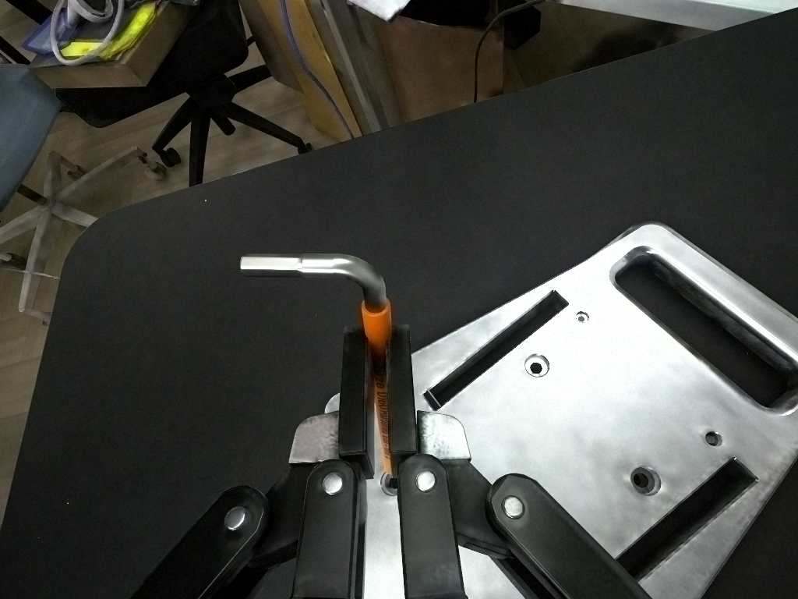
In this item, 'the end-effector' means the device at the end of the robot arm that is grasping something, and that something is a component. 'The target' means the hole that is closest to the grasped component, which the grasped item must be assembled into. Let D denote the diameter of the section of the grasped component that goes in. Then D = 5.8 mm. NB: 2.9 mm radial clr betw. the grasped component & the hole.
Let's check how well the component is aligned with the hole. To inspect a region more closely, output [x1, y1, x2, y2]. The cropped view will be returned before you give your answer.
[340, 420, 440, 520]
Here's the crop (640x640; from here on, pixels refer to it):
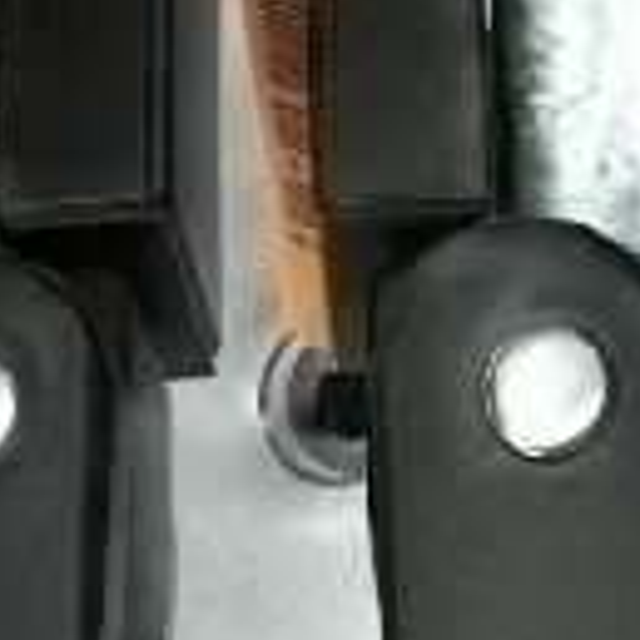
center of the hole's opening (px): [333, 400]
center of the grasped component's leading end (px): [337, 346]
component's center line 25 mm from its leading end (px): [325, 241]
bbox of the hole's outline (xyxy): [265, 323, 401, 480]
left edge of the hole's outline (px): [264, 400]
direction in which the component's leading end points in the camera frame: [0.02, 0.64, 0.77]

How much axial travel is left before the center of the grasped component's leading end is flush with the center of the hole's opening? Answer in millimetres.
Unclear when looking along the axis: probably 0 to 21 mm. A side view would help.
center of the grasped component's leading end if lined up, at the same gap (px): [324, 401]
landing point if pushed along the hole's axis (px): [345, 345]

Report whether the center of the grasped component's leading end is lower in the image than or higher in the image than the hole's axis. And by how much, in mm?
4 mm higher

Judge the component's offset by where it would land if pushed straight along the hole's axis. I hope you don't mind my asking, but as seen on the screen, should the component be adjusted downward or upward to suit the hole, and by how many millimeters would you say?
Downward, 4 mm

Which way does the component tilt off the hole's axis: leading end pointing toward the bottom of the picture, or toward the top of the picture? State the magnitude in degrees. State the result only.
17° down

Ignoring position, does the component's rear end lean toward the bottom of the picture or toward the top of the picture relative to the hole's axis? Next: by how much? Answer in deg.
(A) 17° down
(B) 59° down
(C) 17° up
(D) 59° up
C

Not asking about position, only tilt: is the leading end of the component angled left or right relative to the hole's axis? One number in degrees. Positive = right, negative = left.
-12
